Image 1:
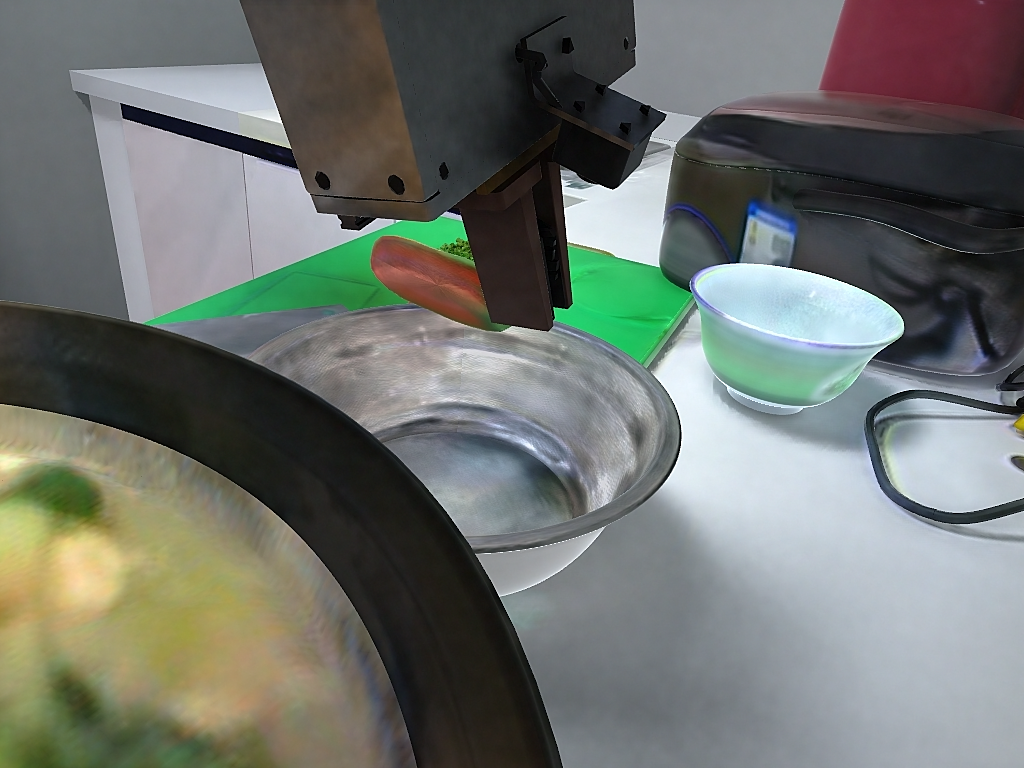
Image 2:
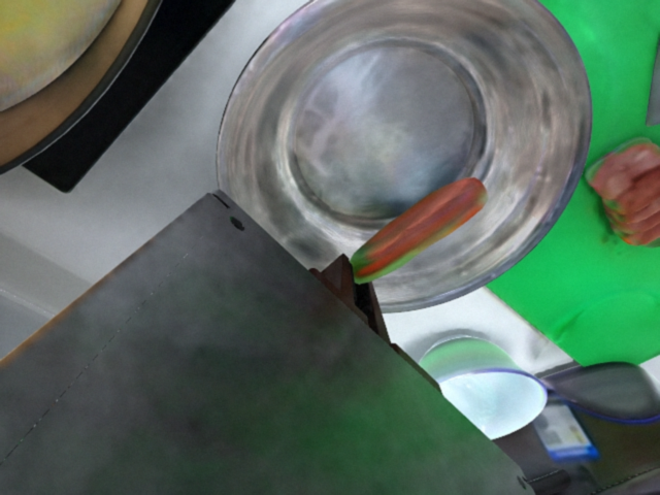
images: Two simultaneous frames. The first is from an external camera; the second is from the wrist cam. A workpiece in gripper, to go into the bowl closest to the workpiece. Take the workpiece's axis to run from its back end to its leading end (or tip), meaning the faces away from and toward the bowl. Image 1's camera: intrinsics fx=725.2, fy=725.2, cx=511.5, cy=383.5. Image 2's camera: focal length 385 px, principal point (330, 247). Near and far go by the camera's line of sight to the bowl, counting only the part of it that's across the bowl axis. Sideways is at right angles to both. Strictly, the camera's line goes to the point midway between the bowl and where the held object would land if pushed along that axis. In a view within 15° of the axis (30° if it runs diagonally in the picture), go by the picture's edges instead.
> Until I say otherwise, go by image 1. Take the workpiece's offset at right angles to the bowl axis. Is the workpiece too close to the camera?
Yes.
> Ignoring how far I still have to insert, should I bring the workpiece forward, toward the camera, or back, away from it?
I should bring it back.
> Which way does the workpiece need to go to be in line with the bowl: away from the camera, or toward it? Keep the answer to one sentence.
It needs to go away from the camera.
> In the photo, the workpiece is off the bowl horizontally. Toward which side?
The left side
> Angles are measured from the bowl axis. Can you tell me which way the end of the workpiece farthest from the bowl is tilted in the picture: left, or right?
Right
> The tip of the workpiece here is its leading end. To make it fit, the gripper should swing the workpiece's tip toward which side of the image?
Right
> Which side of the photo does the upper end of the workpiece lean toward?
The right.
